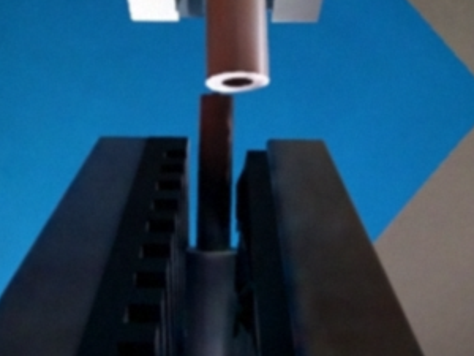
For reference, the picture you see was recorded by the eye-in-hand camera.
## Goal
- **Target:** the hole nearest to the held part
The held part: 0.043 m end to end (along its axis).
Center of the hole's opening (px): (237, 81)
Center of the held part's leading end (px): (216, 92)
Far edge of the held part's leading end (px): (217, 93)
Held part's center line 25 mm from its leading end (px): (211, 350)
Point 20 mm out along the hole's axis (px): (234, 276)
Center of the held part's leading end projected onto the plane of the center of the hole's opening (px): (217, 58)
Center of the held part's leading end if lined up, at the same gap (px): (237, 112)

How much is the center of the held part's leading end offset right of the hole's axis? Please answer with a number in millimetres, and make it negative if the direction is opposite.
-2

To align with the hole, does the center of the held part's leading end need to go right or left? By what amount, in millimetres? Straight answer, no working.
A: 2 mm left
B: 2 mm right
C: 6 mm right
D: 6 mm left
B

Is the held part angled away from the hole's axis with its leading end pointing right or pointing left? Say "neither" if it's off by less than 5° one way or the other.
neither

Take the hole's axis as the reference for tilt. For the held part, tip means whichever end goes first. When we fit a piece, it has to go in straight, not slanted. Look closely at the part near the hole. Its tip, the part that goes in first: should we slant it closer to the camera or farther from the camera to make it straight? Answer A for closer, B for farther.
B

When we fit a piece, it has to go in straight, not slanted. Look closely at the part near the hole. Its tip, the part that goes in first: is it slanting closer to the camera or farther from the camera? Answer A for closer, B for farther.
A

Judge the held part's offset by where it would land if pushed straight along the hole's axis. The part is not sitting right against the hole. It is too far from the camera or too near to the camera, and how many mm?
Too near to the camera, by 6 mm.

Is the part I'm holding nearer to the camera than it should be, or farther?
It's nearer than it should be.
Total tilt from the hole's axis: 13°
